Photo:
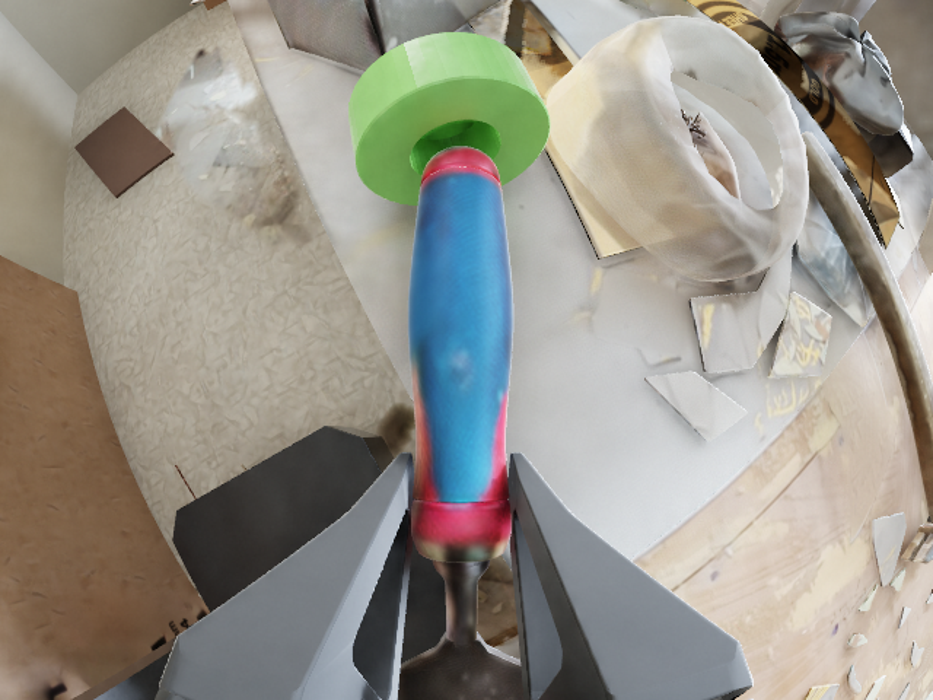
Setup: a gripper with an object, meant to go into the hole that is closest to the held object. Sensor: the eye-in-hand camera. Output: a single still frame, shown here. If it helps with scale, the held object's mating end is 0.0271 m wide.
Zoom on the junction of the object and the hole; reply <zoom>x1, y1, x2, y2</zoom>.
<zoom>350, 10, 770, 430</zoom>
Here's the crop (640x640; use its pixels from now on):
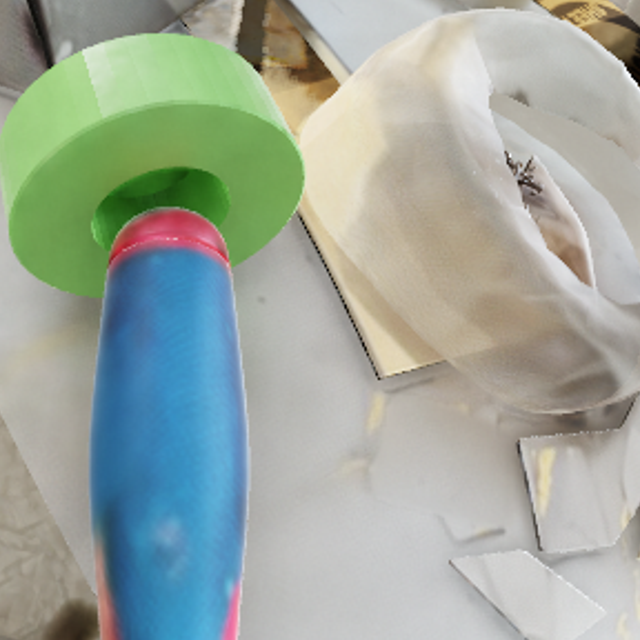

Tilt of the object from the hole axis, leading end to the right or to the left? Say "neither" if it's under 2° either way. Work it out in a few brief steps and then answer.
Leading end at (168, 235)
50 mm back along its center line: (168, 442)
If it were straight, that would be at (232, 441)
The difference has a component of 60.5 px to the left
At about 5.31 px/mm, that's 60.5 / 5.31 = 11.4 mm
Its back end leans asin(11.4 / 50) = 13° that way, so its leading end points to the right
=> Right

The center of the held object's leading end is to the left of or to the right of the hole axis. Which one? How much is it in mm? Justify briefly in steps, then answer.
Leading end at (168, 235), hole at (162, 216)
Gap along the axis ≈ 6.1 mm
Pushed straight in, it lands at (162, 215)
Its miss has a component of 0.3 px to the right
Scale that way ≈ 4.43 px/mm
Offset = 0.3 / 4.43 = 0.1 mm
=> Right, 0.1 mm

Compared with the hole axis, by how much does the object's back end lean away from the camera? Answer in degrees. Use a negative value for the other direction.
-7

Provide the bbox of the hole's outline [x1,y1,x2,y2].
[91, 167, 230, 258]

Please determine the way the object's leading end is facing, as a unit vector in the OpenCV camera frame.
[-0.01, -0.96, 0.27]

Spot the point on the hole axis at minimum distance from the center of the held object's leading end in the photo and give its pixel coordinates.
(168, 236)
